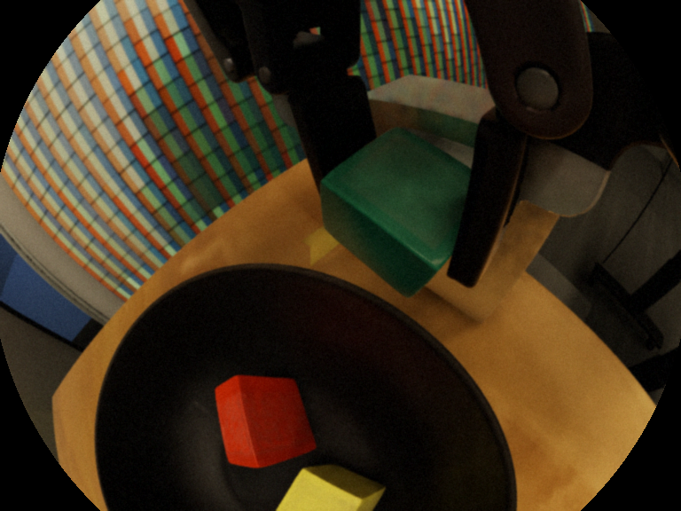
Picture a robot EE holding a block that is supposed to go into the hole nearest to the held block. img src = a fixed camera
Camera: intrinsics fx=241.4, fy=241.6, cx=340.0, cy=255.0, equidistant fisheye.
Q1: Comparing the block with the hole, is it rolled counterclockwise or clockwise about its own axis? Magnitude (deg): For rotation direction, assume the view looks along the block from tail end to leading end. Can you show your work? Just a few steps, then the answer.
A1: Across its leading end, its midline runs from (391, 149) to (481, 209)
Matched to the hole, that would run from (391, 159) to (486, 200)
So it's rolled about 14° clockwise
Answer: 14° clockwise
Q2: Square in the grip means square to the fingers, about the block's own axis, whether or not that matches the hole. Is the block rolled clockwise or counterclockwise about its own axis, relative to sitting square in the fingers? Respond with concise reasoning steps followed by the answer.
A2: Across its leading end, its midline runs from (391, 149) to (481, 209)
Square in the fingers, that would run from (391, 160) to (486, 199)
So it's rolled about 15° clockwise
Answer: Clockwise
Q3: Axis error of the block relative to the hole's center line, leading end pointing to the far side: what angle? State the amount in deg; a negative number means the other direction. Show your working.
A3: If it were straight, the block would be seen about 45° from end-on
It's seen about 45° from end-on
Its tail end leans 45 - 45 = 0°
Answer: 0
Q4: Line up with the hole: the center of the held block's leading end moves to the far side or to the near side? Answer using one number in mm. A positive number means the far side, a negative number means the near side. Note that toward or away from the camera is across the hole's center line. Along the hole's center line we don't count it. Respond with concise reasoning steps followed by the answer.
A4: Leading end at (435, 176), hole at (446, 173)
Gap along the axis ≈ 3.4 mm
Pushed straight in, it lands at (440, 171)
Its miss has a component of 3.0 px to the far side
Scale that way ≈ 2.19 px/mm
Offset = 3.0 / 2.19 = 1.4 mm
Answer: -1.4
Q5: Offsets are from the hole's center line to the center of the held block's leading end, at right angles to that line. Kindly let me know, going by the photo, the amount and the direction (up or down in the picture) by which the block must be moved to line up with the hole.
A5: Down, 2.0 mm
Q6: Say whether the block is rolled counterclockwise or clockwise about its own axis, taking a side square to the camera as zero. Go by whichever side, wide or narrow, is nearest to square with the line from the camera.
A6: Counterclockwise
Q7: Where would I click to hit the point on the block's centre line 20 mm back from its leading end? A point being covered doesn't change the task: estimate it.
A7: (398, 212)
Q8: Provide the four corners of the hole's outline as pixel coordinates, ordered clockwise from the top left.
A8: (397, 124), (509, 163), (490, 225), (402, 182)
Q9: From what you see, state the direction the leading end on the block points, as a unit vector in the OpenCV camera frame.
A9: [0.70, -0.66, 0.27]
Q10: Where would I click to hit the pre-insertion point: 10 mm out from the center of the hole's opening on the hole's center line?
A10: (431, 189)
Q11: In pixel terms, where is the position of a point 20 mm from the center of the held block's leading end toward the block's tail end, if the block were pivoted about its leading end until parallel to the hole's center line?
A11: (398, 213)
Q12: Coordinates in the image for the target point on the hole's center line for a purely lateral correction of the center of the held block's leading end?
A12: (441, 178)
